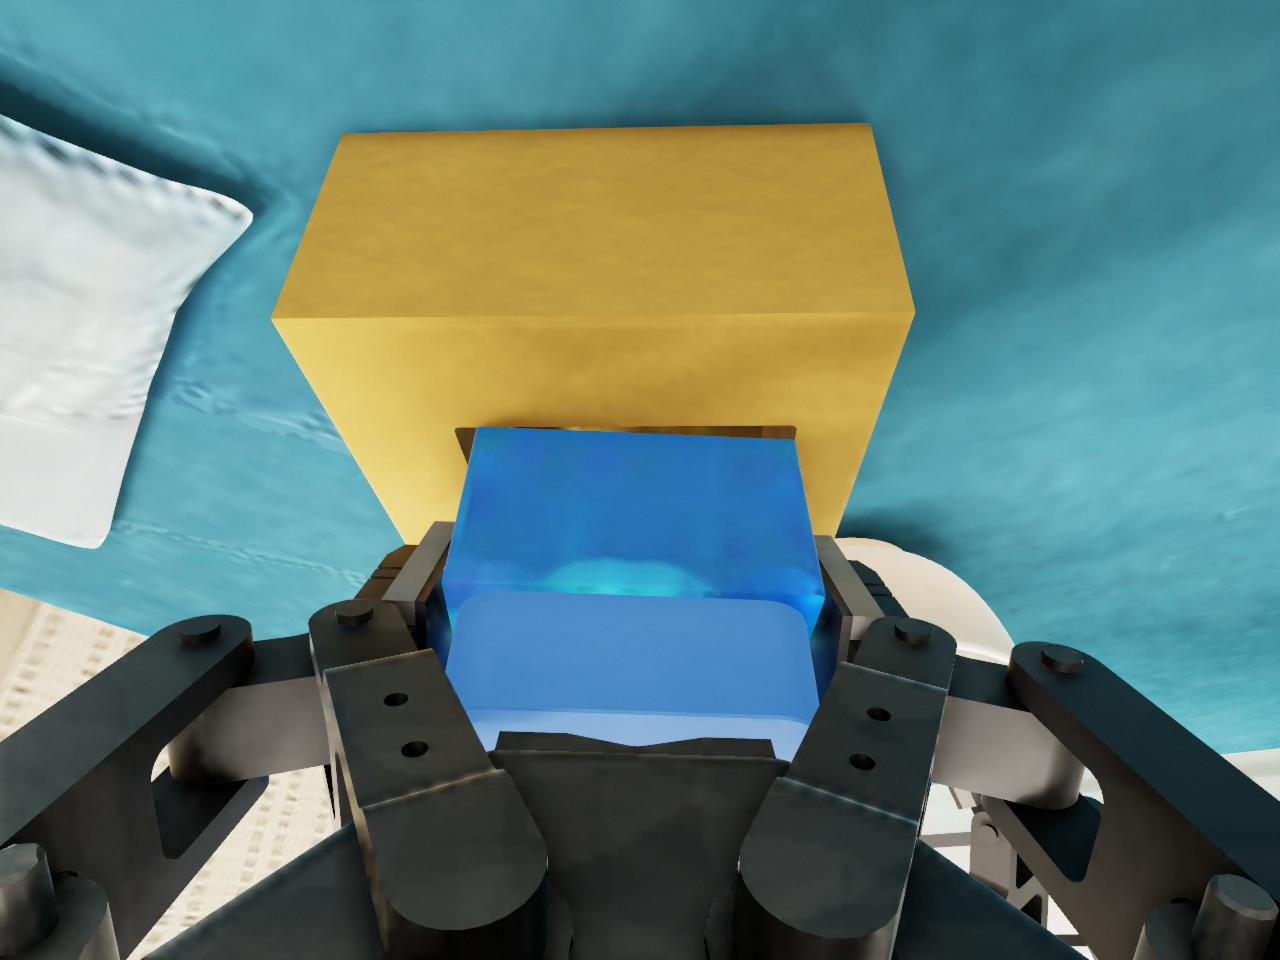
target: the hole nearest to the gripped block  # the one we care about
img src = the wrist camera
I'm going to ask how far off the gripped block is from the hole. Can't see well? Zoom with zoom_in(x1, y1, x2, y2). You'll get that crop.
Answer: zoom_in(320, 230, 1050, 960)
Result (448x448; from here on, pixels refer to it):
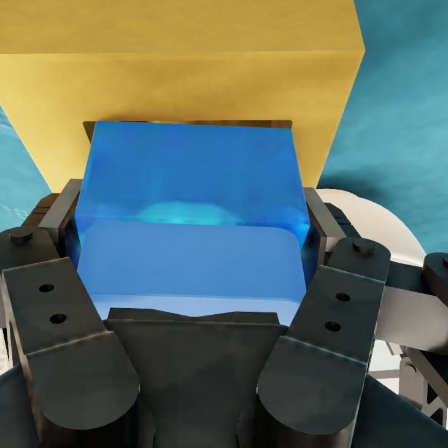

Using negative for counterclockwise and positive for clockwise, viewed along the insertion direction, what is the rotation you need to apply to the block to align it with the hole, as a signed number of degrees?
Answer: -5°

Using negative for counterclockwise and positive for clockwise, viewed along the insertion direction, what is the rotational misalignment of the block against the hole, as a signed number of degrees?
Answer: +5°

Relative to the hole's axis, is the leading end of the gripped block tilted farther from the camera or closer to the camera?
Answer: farther

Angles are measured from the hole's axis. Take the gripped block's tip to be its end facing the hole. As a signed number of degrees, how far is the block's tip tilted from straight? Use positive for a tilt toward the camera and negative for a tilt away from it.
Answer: -11°

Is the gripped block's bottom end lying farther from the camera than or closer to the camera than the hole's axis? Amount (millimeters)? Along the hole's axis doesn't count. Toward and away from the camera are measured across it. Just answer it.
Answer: 1.0 mm closer

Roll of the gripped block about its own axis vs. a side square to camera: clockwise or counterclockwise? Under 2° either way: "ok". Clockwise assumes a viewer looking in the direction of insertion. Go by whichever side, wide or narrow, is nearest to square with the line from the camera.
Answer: ok
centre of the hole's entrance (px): x=191, y=174
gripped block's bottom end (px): x=190, y=188
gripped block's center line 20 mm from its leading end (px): x=189, y=234
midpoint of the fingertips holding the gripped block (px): x=191, y=212
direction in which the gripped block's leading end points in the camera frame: [0.01, -0.72, 0.70]
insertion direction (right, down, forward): [0.02, -0.84, 0.55]
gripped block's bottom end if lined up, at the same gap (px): x=190, y=190
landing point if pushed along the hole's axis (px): x=191, y=173
